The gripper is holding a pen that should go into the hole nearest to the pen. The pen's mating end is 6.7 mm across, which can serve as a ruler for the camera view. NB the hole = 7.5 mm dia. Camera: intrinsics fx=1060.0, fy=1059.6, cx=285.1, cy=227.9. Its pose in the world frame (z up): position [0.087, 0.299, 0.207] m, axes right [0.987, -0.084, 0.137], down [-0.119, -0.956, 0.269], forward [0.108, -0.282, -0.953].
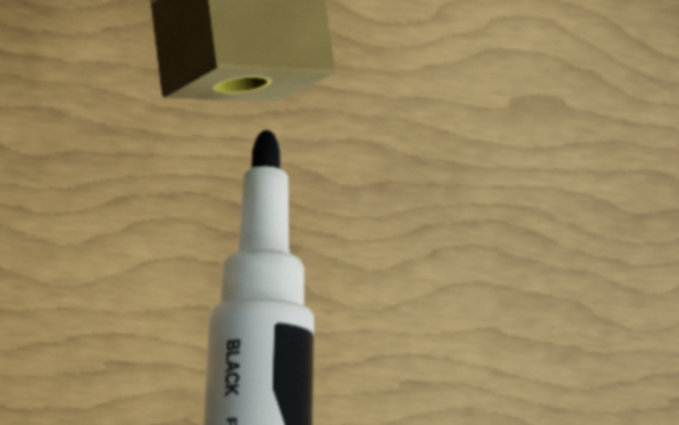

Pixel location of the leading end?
(266, 130)
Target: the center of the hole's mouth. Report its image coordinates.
(242, 84)
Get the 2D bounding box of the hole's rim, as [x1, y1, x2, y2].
[217, 77, 267, 91]
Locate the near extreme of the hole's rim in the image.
(241, 78)
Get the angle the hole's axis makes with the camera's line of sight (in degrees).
75.5 deg
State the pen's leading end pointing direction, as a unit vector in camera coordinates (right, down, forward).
[0.02, -0.94, 0.34]
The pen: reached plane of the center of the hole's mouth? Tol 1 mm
No
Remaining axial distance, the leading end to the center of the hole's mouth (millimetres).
7.2 mm
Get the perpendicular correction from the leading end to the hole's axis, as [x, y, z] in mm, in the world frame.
[-2.7, 0.1, 0.2]
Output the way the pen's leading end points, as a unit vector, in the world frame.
[0.17, 0.80, -0.57]
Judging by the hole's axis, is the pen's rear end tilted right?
No
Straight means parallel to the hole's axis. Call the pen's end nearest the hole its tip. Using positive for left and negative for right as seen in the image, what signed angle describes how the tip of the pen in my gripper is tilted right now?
-8.5°
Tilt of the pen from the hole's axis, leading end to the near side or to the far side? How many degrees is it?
Far side, 13.2 deg
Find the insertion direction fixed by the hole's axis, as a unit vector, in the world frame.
[0.00, 0.92, -0.39]
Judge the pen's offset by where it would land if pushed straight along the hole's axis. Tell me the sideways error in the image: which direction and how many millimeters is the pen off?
Right, 2.7 mm
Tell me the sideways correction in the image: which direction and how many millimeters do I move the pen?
Left, 2.7 mm
